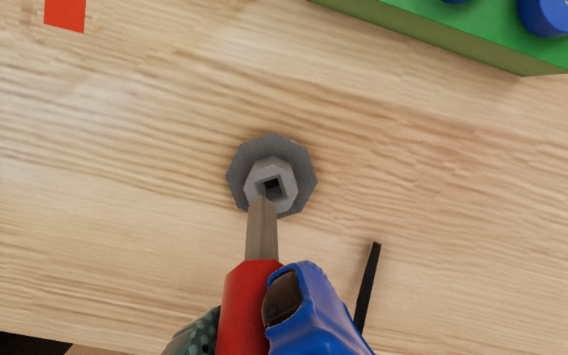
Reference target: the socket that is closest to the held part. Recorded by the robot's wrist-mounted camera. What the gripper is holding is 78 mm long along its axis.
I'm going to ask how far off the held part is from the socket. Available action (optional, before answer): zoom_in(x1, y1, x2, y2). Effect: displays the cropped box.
zoom_in(180, 150, 310, 280)
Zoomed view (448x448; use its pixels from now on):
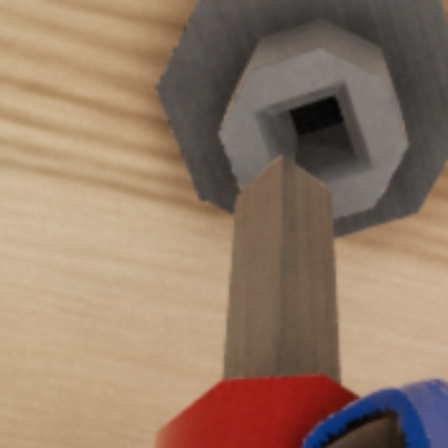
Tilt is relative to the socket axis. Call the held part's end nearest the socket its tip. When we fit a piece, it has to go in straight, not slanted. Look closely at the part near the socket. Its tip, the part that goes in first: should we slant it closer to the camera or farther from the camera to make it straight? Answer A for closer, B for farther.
B
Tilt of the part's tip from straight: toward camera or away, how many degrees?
Toward, 18.5°
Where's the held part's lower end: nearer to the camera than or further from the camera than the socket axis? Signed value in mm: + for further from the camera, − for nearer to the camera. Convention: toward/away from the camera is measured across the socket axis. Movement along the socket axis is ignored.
-3.6
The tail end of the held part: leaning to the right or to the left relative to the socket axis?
Right
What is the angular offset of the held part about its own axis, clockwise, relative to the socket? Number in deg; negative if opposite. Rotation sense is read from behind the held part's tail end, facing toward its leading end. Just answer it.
-28.9
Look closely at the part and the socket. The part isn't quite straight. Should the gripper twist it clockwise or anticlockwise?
clockwise
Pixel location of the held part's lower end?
[284, 184]
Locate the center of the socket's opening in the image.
[313, 139]
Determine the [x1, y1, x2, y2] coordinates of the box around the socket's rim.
[257, 86, 369, 192]
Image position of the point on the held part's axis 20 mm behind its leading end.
[282, 320]
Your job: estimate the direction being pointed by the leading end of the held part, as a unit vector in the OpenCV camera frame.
[-0.05, -0.56, 0.83]
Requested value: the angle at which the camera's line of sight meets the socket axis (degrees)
17.8
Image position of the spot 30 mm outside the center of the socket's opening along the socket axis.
[308, 224]
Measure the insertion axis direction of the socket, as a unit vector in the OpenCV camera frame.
[-0.02, -0.26, 0.96]
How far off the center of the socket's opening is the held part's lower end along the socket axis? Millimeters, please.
28.0 mm
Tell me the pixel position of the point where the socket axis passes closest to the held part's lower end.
[308, 217]
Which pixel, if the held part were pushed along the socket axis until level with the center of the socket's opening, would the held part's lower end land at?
[294, 112]
